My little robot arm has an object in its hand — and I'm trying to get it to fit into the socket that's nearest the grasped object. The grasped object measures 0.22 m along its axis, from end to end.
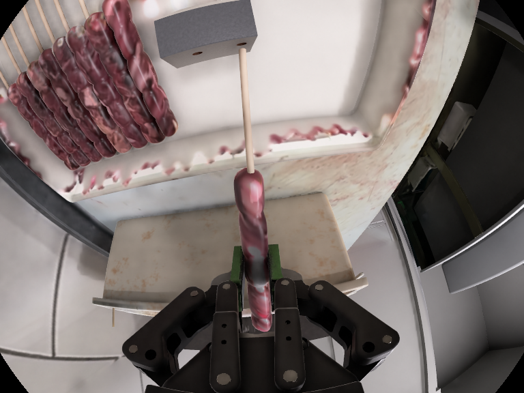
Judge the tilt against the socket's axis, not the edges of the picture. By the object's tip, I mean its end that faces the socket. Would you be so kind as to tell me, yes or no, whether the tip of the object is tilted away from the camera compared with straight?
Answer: Yes
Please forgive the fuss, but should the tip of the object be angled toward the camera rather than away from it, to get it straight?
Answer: Yes
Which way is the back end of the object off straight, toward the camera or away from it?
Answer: Toward the camera, by 8°.
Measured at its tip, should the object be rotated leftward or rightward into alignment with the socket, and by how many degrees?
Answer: Leftward, 7°
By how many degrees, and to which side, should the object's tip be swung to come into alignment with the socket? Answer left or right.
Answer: 7 degrees, left
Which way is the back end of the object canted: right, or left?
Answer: It's canted left.
